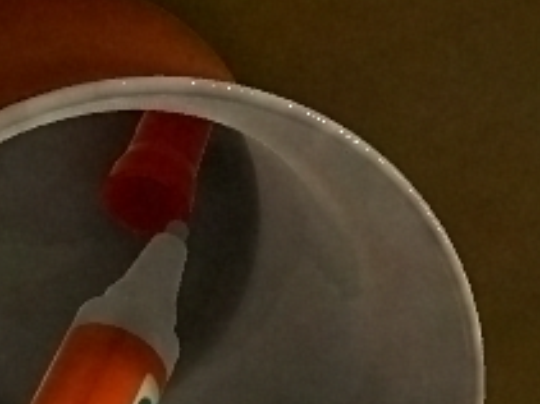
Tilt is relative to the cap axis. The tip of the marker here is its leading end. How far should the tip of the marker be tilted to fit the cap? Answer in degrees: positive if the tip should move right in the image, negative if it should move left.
-4°

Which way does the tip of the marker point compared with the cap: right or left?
Right

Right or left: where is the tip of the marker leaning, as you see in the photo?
right

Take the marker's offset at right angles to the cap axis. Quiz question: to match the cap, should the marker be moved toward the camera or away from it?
Away from it

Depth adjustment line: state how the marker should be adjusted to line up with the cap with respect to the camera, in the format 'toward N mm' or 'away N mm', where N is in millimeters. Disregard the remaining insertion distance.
away 2.9 mm

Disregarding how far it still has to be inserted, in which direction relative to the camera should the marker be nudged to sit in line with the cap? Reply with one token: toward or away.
away

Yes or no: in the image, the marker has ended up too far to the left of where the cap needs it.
No
